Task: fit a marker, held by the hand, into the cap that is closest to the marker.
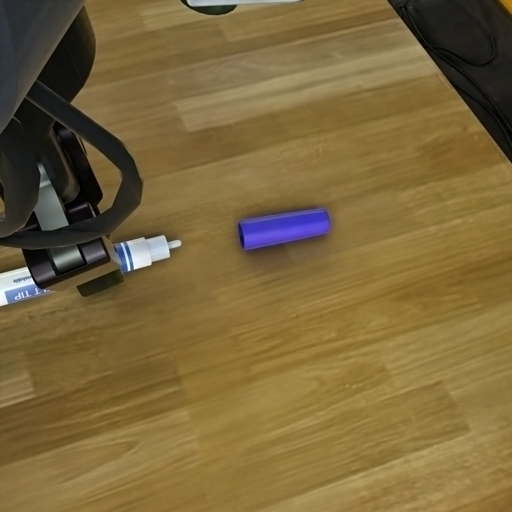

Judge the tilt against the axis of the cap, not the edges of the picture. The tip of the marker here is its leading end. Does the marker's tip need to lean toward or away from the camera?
It needs to lean toward the camera.

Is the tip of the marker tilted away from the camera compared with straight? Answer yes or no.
yes

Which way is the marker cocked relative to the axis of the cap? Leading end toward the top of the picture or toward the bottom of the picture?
Up

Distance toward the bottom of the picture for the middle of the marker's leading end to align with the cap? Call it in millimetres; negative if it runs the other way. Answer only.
+2

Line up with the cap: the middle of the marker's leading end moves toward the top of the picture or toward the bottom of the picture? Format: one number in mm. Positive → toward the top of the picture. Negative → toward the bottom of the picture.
-2

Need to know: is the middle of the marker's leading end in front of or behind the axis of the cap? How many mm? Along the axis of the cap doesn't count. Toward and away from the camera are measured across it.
Unclear from this view: probably between 15 mm in front and 0 mm. A closer look or another angle would help.

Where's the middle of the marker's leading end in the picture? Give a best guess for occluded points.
[181, 242]

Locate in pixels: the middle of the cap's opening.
[241, 235]

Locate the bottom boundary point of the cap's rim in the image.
[243, 248]

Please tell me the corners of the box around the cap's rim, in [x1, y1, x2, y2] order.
[238, 222, 244, 247]

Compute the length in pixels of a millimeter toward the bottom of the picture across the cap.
2.0

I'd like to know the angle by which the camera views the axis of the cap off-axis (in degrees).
81 deg

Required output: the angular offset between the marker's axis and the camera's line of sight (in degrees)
80 deg

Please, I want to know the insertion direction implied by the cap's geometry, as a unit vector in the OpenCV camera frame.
[0.97, -0.18, 0.16]

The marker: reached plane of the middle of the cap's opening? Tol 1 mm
No

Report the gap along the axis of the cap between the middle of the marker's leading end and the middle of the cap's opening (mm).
30 mm

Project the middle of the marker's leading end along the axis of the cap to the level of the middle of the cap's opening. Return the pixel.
[241, 231]

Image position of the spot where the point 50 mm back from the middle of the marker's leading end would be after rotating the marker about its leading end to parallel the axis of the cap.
[78, 260]

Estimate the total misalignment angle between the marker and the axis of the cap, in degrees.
8 deg
